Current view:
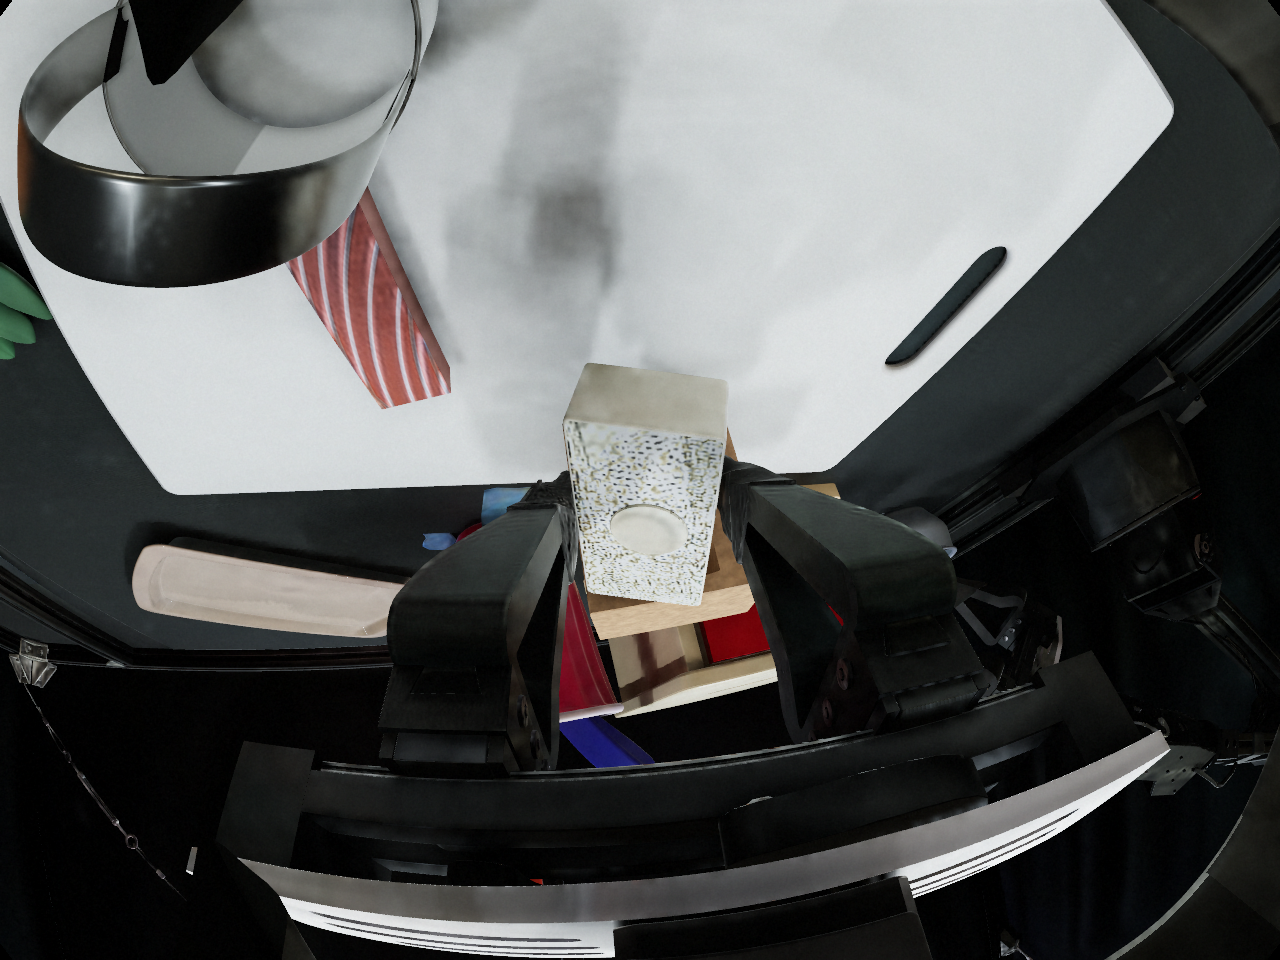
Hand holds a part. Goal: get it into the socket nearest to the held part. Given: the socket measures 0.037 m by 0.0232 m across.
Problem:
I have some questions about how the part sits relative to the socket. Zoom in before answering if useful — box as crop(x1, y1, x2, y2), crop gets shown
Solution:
crop(400, 280, 820, 700)
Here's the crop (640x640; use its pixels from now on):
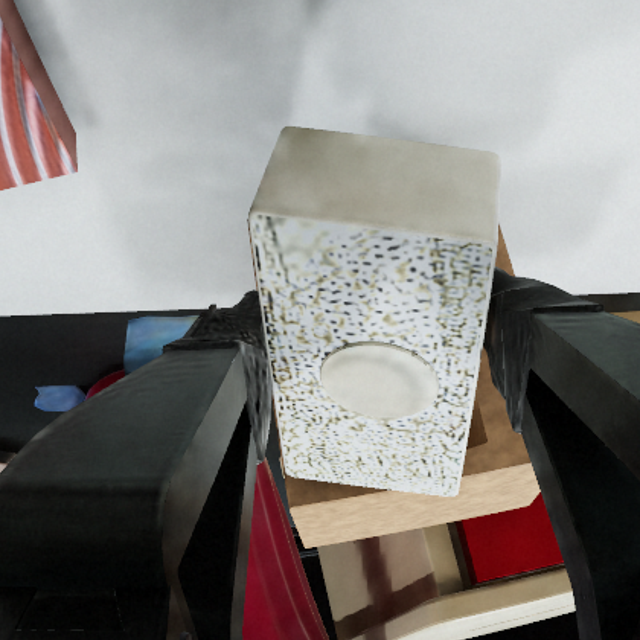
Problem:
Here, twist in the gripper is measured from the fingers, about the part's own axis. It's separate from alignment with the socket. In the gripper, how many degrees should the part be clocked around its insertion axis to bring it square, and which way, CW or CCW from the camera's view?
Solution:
14° CCW
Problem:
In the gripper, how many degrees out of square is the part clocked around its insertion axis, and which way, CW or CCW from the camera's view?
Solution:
14° CW
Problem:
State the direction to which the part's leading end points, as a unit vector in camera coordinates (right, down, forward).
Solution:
[0.01, 0.68, 0.73]
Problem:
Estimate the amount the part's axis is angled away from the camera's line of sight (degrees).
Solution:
33
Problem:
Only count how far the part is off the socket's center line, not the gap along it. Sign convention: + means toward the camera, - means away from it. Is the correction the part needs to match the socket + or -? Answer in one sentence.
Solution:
The correction is -.
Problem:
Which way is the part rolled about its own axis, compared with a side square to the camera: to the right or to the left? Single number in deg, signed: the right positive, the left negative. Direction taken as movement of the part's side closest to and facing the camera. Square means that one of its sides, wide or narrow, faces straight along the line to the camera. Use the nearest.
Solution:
-8
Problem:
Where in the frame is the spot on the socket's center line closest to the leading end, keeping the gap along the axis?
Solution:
(401, 396)
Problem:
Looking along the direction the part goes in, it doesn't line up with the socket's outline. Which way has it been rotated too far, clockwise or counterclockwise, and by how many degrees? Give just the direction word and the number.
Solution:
clockwise 19
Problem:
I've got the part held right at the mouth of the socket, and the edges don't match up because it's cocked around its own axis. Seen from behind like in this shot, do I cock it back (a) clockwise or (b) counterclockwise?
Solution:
b
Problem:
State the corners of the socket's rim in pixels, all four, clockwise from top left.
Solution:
(312, 381), (466, 354), (489, 445), (329, 475)
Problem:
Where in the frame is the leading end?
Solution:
(378, 445)
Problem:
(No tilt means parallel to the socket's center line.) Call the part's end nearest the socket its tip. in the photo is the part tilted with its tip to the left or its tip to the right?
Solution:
right
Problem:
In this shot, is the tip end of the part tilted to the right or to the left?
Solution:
It's tilted to the right.
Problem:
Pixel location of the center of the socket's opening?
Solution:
(399, 413)
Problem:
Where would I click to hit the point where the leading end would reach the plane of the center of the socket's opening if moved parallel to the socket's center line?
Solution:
(377, 459)
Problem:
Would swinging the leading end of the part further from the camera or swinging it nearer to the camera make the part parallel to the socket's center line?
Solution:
Further
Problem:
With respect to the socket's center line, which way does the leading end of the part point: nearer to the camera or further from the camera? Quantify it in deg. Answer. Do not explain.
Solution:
16 degrees nearer
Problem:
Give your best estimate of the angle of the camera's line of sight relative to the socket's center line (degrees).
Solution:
20
